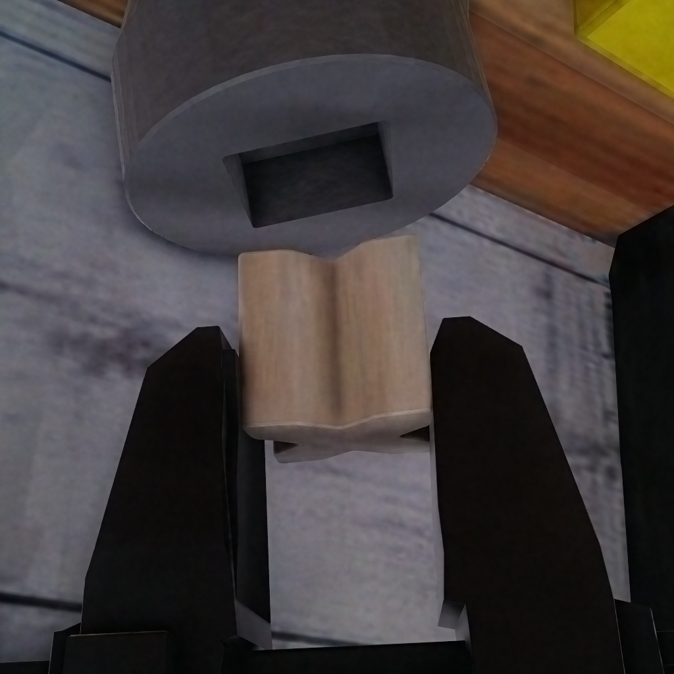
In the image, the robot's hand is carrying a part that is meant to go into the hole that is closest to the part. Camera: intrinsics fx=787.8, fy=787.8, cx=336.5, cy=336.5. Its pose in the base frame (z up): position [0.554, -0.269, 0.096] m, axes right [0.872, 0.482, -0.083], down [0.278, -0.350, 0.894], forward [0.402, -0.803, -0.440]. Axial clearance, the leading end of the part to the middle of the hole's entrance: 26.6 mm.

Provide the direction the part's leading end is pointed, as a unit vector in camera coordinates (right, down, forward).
[-0.05, -0.94, 0.34]

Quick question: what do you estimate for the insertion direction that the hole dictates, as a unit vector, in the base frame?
[-0.30, 0.00, -0.95]

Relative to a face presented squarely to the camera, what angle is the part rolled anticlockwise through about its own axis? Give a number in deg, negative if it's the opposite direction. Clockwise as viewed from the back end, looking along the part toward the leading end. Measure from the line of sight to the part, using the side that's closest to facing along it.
7

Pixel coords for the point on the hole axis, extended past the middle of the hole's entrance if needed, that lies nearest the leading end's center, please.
[342, 317]

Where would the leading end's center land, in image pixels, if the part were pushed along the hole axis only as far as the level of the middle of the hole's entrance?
[307, 124]

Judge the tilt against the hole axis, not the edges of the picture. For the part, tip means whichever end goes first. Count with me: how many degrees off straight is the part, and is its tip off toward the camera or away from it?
3 degrees, away from the camera.

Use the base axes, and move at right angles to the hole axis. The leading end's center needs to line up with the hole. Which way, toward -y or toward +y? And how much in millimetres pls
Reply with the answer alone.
-y, 15.1 mm

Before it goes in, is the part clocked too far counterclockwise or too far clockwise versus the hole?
counterclockwise

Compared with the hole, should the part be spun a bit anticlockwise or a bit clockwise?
clockwise

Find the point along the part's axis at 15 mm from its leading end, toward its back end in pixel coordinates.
[343, 375]

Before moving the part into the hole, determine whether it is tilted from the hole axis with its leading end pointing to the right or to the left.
right

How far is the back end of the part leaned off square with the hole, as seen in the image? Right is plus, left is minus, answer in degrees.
-8°

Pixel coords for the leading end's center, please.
[338, 278]

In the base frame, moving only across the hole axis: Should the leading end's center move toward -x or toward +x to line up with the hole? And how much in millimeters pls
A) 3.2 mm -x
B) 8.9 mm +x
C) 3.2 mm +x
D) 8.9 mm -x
B

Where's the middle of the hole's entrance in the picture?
[315, 179]

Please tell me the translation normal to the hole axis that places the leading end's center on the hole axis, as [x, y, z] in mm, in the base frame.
[8.9, -15.1, -2.8]

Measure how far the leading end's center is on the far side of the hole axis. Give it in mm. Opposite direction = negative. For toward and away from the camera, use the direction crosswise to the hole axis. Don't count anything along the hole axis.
-17.7

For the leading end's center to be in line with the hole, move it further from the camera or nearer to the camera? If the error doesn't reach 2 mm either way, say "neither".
further

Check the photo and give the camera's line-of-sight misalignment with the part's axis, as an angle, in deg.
66 deg
